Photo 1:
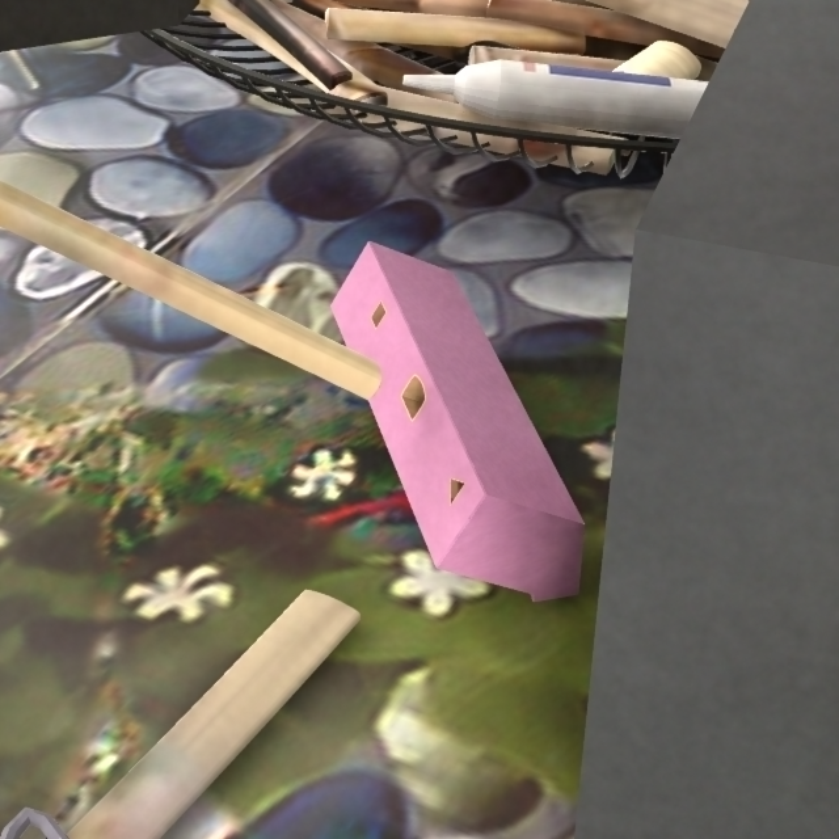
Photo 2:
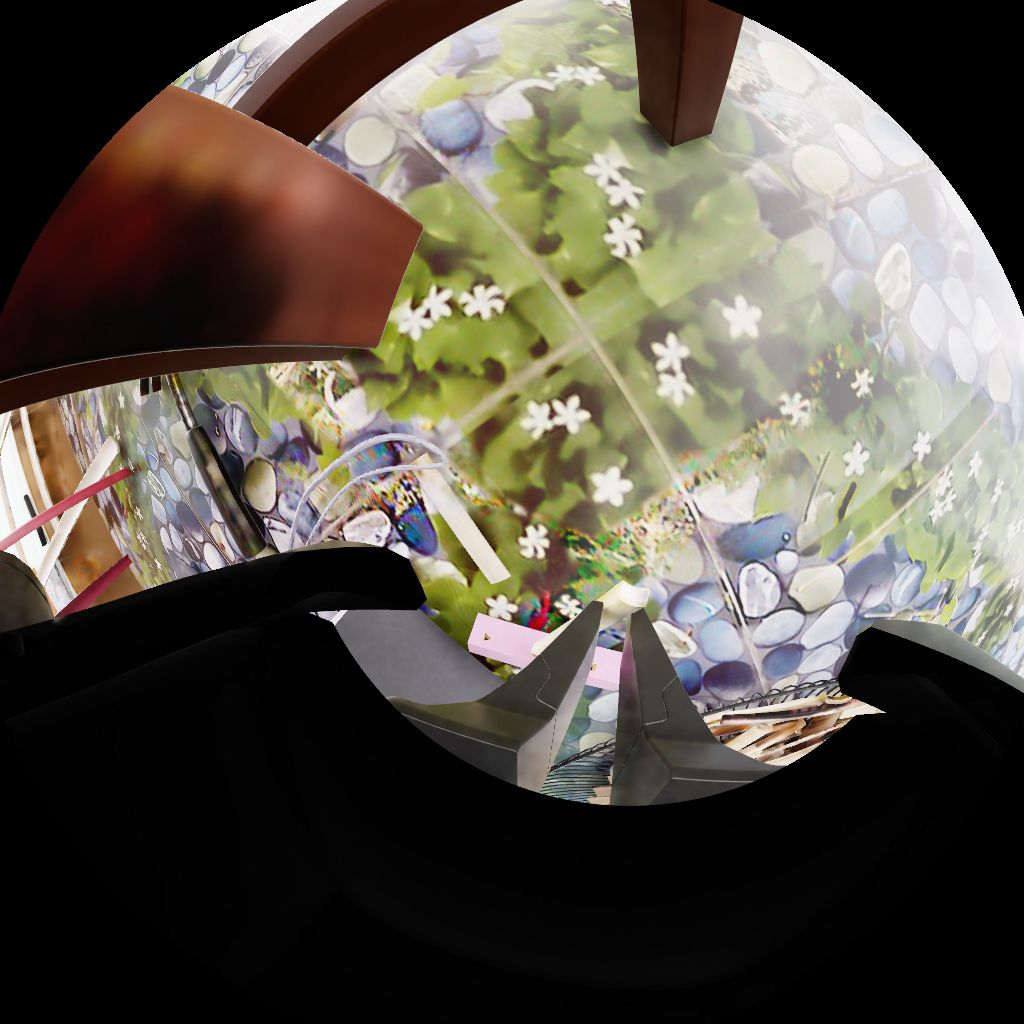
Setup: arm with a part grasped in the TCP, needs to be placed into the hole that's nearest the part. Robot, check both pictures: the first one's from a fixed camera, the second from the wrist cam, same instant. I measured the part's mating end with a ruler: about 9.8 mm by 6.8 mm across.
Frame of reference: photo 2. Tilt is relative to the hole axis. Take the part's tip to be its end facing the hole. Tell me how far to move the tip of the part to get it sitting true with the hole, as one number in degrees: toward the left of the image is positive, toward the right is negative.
-4°
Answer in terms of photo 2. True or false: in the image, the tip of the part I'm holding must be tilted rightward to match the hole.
True
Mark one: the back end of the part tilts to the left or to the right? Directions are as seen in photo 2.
right
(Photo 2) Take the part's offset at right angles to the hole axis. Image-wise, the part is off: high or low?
Low
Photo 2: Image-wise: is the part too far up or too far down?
Too far down
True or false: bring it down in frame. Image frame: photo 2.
False
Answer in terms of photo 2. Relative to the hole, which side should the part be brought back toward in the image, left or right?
Right
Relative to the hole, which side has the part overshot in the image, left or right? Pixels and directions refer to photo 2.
Left
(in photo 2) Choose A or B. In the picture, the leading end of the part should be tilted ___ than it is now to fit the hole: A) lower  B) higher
A
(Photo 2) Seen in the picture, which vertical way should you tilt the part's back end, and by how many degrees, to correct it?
Up, 6°
